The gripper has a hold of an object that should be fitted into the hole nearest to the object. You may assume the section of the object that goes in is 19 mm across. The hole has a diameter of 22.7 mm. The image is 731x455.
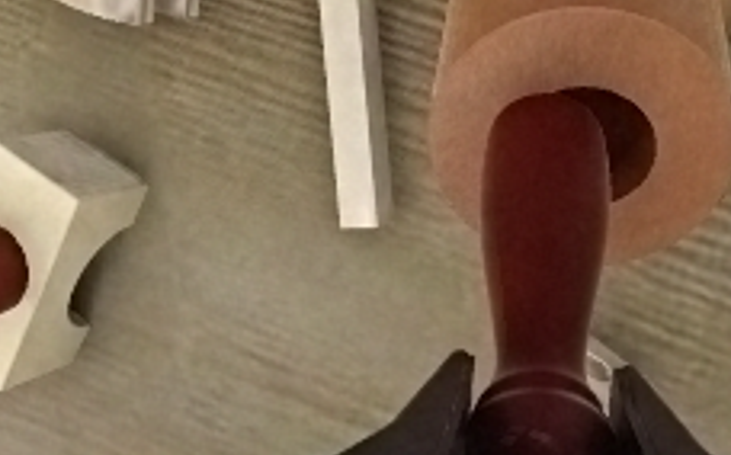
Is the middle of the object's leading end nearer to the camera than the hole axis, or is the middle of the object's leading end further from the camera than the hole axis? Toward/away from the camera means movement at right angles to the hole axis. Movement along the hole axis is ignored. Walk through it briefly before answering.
Leading end at [546, 139], hole at [583, 149]
Gap along the axis ≈ 1.4 mm
Pushed straight in, it lands at [546, 134]
Its miss has a component of 14.1 px nearer to the camera
Scale that way ≈ 5.35 px/mm
Offset = 14.1 / 5.35 = 2.6 mm
So: Nearer
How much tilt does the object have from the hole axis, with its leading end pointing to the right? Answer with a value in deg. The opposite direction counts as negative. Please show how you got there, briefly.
Leading end at [546, 139]
50 mm back along its center line: [537, 374]
If it were straight, that would be at [536, 372]
The difference has a component of 1.8 px to the right
At about 8.21 px/mm, that's 1.8 / 8.21 = 0.2 mm
Its rear end leans asin(0.2 / 50) = 0° that way
So: 0
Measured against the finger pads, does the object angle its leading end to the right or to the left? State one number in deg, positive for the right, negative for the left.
-1
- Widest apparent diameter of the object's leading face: 117 px
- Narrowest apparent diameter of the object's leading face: 96 px
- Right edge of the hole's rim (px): [656, 151]
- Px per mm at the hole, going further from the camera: 5.3
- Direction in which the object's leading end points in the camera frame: [0.03, -0.64, 0.77]
